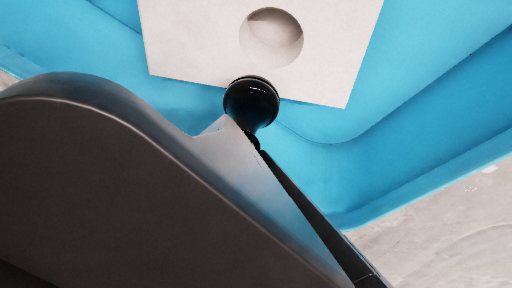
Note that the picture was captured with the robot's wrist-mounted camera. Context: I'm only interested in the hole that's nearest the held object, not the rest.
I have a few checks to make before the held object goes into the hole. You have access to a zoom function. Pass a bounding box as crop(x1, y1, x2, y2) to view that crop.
crop(130, 0, 330, 200)
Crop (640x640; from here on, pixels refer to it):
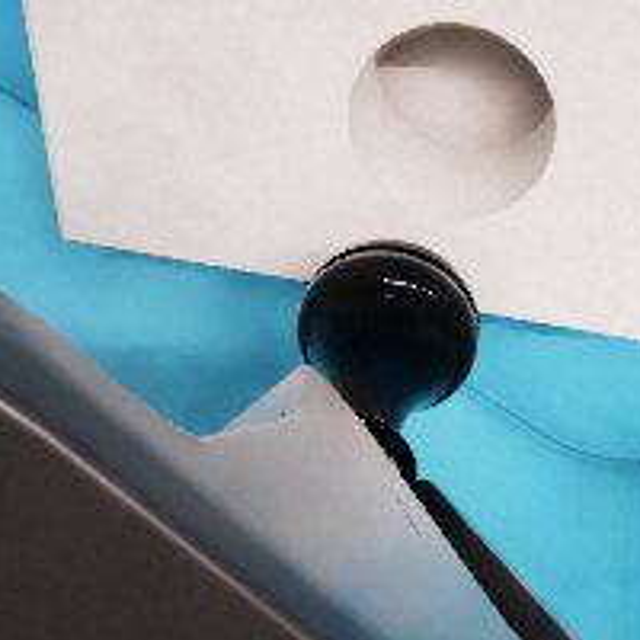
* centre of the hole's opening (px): [450, 127]
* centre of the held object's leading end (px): [393, 311]
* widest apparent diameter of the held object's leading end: 175 px
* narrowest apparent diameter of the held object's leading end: 142 px
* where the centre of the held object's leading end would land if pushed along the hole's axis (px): [418, 227]
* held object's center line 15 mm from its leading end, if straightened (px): [368, 400]

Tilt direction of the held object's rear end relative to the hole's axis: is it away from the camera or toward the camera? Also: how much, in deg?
toward, 2°

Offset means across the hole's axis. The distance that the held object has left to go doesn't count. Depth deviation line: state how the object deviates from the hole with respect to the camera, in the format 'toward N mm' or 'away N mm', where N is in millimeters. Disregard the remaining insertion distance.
away 13.8 mm

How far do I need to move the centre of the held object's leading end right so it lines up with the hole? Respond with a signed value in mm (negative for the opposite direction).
0.4
